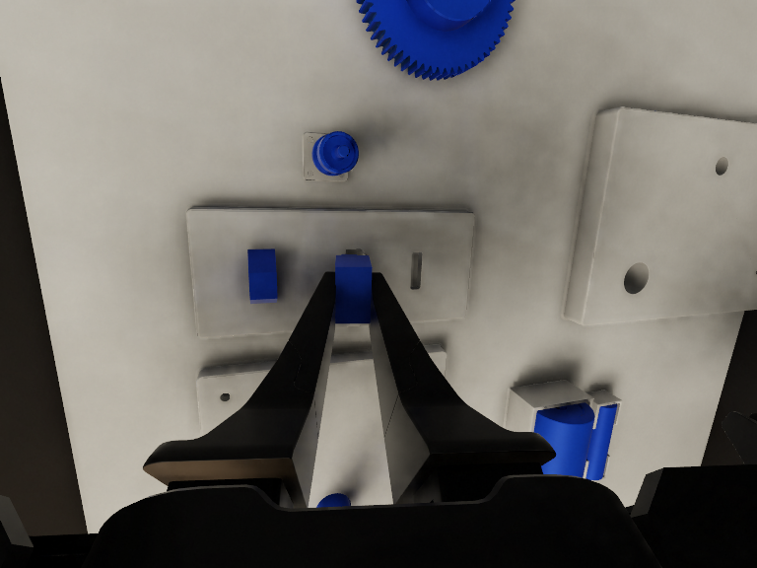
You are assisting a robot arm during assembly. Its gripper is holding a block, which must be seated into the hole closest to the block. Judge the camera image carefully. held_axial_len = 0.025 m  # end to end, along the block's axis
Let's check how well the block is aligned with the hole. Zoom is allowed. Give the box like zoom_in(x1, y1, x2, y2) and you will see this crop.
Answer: zoom_in(300, 220, 400, 320)
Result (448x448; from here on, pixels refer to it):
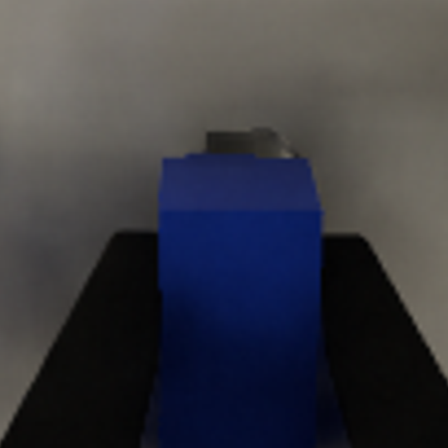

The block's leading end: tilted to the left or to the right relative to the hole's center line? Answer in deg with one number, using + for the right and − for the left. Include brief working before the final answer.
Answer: Leading end at [231, 241]
20 mm back along its center line: [237, 316]
If it were straight, that would be at [288, 295]
The difference has a component of 49.9 px to the left
At about 12.06 px/mm, that's 49.9 / 12.06 = 4.1 mm
Its rear end leans asin(4.1 / 20) = 12° that way, so its leading end points to the right
Answer: 12

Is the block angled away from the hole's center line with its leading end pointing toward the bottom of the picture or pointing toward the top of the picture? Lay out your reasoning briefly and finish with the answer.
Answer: Leading end at [231, 241]
20 mm back along its center line: [237, 316]
If it were straight, that would be at [288, 295]
The difference has a component of 17.8 px toward the bottom of the picture
At about 11.93 px/mm, that's 17.8 / 11.93 = 1.5 mm
Its rear end leans asin(1.5 / 20) = 4° that way, so its leading end points toward the top of the picture
Answer: up

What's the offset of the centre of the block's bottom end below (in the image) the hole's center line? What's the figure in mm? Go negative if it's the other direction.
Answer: 0.3

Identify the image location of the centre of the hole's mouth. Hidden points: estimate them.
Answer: [255, 228]

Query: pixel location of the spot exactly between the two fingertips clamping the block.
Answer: [221, 270]

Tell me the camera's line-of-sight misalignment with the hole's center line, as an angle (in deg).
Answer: 19

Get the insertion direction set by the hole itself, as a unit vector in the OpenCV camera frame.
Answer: [-0.30, -0.25, 0.92]

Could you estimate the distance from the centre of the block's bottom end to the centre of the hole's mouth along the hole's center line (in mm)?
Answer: 2.7

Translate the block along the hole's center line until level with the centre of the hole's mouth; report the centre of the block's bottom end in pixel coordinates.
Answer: [224, 234]
